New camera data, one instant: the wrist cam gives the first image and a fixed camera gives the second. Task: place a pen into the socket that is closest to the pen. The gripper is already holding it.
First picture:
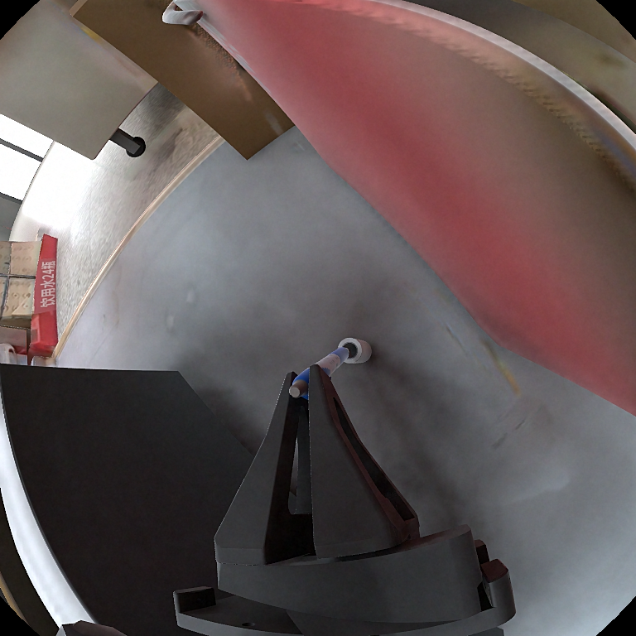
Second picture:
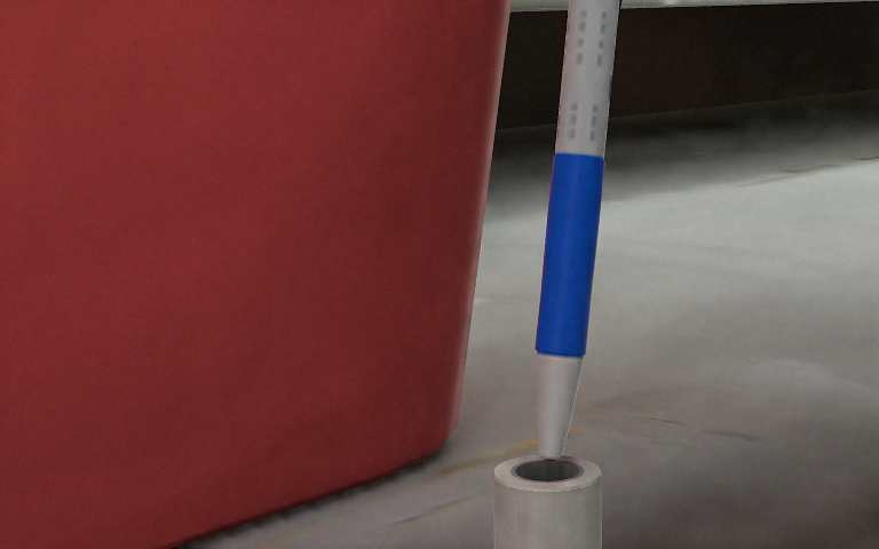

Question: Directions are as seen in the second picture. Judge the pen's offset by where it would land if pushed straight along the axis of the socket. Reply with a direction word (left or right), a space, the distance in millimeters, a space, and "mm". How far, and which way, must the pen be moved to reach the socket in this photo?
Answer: left 0.7 mm
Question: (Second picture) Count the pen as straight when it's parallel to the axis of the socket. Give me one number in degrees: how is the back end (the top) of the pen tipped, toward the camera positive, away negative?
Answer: -10°
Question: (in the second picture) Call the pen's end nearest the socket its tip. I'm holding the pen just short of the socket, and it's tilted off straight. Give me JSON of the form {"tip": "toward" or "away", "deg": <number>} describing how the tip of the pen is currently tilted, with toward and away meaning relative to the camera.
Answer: {"tip": "toward", "deg": 10}
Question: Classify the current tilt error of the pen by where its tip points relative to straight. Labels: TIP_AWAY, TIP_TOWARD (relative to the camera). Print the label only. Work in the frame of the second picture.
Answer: TIP_TOWARD
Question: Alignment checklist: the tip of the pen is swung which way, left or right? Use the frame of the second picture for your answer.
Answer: left
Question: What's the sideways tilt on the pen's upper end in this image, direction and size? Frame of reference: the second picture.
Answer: Right, 6°
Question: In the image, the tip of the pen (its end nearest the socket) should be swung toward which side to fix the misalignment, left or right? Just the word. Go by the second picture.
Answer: right
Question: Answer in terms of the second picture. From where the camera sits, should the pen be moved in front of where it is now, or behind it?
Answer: behind
